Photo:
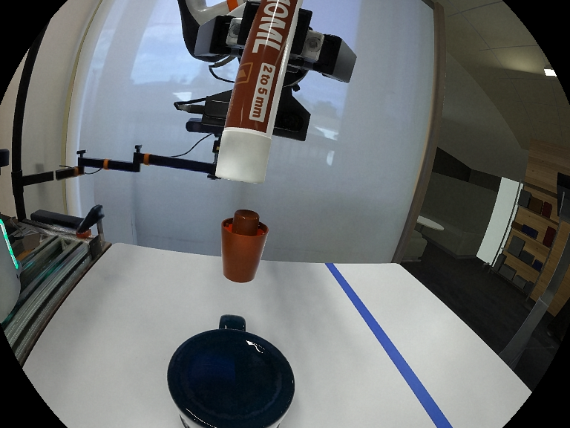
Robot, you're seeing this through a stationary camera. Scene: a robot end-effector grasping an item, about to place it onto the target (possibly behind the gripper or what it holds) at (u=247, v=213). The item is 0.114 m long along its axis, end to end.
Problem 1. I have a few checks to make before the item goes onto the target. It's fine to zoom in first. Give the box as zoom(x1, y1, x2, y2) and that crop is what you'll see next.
zoom(130, 60, 320, 250)
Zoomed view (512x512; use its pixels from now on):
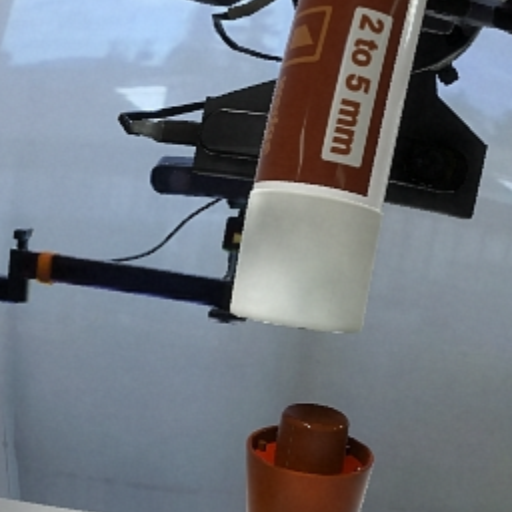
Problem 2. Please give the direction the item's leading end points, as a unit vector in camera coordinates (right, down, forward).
[-0.18, 0.96, 0.21]
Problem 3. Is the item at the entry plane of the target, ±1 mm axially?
no
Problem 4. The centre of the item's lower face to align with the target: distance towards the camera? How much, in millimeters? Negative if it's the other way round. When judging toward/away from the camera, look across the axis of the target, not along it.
-2.4
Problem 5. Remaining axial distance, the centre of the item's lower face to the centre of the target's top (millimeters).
13.1 mm
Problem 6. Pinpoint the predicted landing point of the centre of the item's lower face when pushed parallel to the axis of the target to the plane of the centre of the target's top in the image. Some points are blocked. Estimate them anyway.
[282, 414]
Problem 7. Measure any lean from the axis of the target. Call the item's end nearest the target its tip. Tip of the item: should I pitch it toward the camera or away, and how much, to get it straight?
Away, 5°
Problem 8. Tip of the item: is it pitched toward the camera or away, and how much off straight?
Toward, 5°
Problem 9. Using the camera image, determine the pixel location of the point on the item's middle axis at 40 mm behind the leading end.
[353, 38]
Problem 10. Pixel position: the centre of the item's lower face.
[295, 321]
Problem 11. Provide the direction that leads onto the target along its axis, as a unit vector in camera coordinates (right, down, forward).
[-0.20, 0.93, 0.30]
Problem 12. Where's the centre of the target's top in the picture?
[315, 413]
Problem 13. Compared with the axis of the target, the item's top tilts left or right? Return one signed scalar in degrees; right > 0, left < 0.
0
